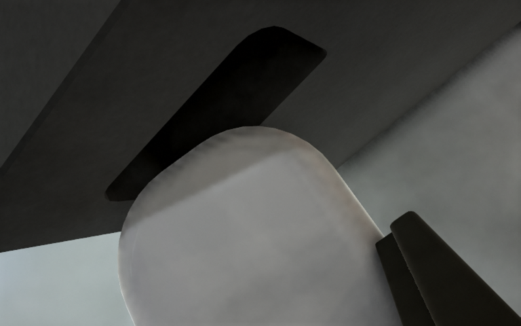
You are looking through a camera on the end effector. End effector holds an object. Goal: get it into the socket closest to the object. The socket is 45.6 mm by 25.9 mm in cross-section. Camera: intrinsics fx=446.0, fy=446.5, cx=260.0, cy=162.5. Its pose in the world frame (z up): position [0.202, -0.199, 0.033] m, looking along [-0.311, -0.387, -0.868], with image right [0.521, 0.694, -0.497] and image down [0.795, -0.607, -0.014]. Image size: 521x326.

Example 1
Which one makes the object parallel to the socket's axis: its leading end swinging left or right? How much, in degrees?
0°
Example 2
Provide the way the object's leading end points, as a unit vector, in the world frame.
[-1.00, -0.03, -0.06]
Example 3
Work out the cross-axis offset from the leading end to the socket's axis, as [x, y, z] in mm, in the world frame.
[0.0, 8.1, 0.8]
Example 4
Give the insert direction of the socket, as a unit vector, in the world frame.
[-1.00, 0.00, 0.00]
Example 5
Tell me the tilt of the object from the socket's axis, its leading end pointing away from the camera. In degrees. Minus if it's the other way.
4
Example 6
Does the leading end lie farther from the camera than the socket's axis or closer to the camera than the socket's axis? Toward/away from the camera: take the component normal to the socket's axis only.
farther
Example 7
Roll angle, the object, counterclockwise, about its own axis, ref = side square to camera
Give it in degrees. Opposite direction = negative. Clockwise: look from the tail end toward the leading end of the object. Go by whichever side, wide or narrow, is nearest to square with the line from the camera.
14
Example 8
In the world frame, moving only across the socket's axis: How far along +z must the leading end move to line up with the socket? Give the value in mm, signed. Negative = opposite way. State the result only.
0.8
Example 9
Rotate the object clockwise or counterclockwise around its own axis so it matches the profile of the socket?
counterclockwise
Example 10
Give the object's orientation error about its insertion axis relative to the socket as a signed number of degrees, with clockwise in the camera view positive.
20°
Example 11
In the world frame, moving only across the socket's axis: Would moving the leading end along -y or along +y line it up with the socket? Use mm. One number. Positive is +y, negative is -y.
8.1
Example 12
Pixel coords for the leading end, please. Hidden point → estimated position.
x=197, y=167
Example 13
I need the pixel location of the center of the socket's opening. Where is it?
x=215, y=127
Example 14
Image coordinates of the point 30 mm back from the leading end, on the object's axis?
x=280, y=308
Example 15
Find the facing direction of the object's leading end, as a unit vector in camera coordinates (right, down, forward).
[-0.51, -0.78, 0.37]
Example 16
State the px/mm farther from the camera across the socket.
2.3
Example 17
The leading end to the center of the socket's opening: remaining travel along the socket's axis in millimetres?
3.0 mm
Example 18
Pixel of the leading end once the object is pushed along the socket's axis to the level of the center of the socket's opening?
x=190, y=155
